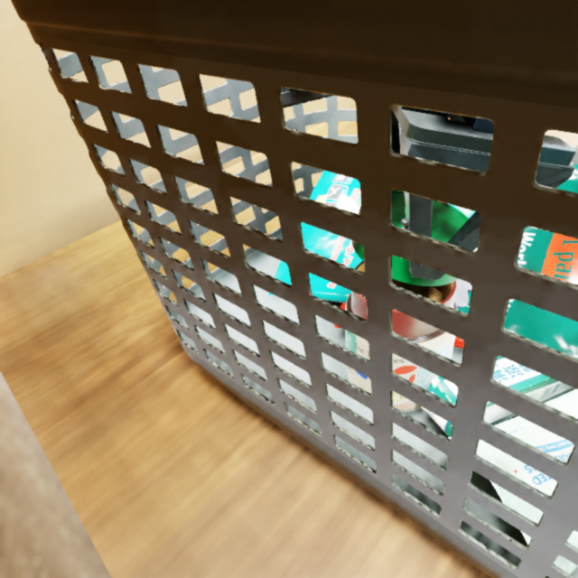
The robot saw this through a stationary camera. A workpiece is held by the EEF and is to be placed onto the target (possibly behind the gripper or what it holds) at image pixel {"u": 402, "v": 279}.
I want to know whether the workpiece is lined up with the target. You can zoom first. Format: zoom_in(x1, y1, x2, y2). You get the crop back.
zoom_in(300, 200, 470, 370)
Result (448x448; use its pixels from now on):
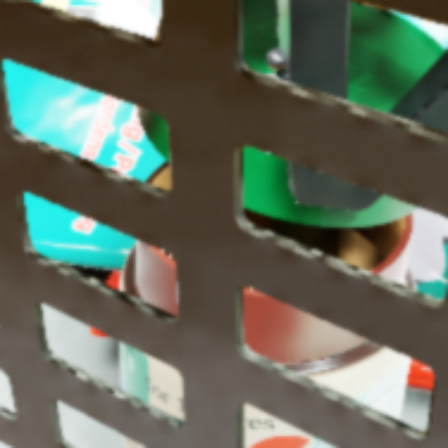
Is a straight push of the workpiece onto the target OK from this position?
No. Tilt the workpiece's top 13° to the left, pivoting on its leading end. Shift the workpiece 1.8 mm to the left and 13.8 mm nearer to the camera. Then guide it straight on.
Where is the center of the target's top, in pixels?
(271, 209)
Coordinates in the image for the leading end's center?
(285, 131)
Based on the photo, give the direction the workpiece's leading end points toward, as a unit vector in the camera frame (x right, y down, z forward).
[-0.14, 0.76, 0.63]
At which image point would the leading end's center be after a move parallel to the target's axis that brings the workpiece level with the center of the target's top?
(282, 173)
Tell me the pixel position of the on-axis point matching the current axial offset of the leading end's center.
(274, 166)
